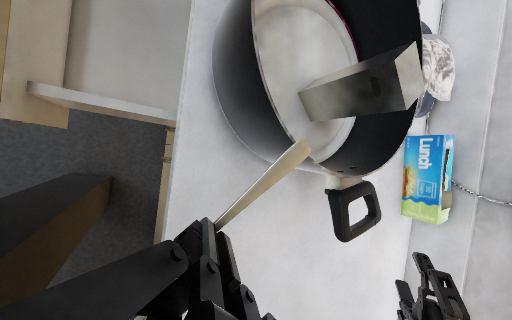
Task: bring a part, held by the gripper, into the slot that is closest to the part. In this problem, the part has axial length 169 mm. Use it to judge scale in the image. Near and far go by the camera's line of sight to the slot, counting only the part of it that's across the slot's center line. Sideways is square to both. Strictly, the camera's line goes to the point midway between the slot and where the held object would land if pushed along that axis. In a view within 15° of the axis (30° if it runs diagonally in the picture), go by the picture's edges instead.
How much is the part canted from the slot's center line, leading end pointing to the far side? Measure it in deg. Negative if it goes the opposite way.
-13

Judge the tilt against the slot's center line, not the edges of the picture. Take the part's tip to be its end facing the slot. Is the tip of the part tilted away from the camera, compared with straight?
No

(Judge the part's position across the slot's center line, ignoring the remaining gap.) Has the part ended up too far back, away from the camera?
Yes

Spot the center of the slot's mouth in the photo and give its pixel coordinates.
(375, 86)

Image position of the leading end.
(307, 144)

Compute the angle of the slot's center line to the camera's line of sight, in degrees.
33°

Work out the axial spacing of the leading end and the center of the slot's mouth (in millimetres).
87.7 mm

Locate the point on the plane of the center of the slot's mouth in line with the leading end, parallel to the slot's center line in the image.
(371, 85)

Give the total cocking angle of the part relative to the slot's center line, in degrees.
13°
